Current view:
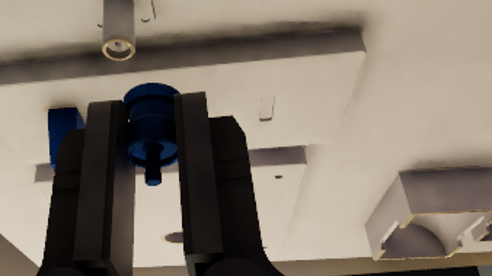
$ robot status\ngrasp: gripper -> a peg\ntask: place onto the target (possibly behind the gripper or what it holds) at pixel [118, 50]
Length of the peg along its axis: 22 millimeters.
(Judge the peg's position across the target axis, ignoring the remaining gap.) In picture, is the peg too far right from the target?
Yes

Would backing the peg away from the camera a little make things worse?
Yes
